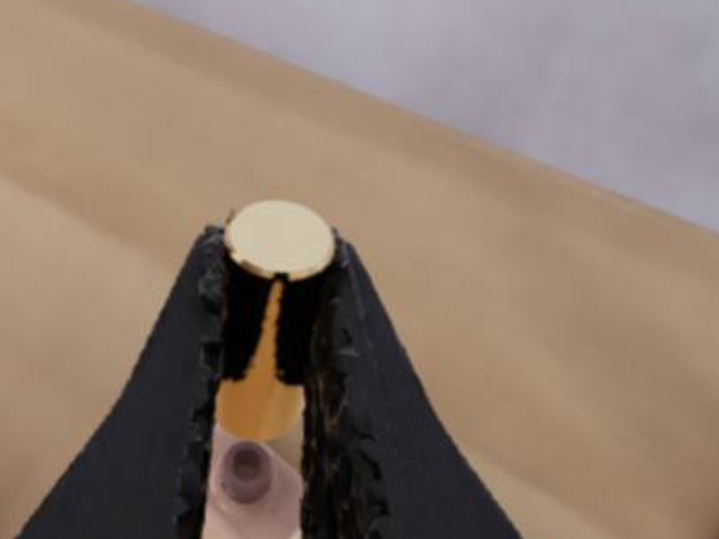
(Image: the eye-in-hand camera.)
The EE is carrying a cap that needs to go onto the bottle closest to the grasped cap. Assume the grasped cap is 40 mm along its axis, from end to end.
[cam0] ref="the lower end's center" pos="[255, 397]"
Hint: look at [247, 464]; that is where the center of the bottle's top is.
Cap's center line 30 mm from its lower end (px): [272, 283]
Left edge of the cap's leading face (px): [209, 390]
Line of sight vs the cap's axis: 31°
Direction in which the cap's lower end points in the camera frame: [-0.03, 0.70, 0.71]
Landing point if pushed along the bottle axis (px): [246, 460]
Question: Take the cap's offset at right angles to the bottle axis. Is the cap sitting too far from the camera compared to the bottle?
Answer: Yes
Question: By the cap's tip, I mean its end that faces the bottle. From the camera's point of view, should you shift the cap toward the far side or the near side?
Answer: The near side
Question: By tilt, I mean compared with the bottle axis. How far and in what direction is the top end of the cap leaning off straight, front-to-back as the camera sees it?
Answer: 5° away from the camera
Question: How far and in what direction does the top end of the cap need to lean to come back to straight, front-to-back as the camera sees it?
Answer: 5° toward the camera
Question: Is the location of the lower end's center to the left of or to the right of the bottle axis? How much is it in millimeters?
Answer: 0 mm
